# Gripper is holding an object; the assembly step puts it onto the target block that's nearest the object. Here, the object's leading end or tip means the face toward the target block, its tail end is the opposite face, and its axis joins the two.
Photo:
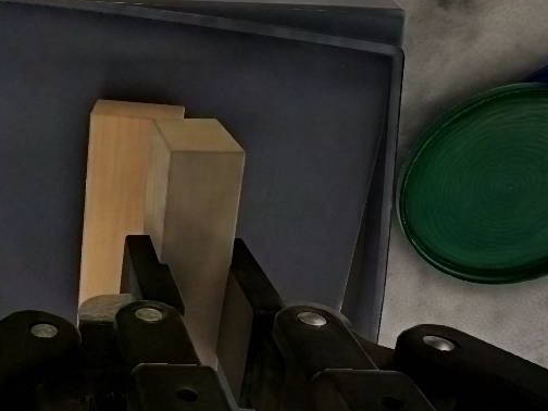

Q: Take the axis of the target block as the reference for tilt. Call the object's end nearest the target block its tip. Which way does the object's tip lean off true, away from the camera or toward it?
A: Away

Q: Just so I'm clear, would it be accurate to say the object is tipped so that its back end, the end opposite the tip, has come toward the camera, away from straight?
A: Yes

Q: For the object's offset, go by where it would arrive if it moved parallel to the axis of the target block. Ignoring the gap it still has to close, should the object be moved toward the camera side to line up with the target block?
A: No

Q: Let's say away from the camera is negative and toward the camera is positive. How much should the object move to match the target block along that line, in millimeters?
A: -11 mm

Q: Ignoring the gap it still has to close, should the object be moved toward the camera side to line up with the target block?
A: No

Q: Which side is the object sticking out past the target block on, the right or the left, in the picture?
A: right

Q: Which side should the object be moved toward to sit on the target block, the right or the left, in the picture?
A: left

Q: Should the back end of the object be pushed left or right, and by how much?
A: Left, 11°

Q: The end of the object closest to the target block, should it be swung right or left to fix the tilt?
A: It should be swung right.

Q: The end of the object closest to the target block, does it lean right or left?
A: It leans left.
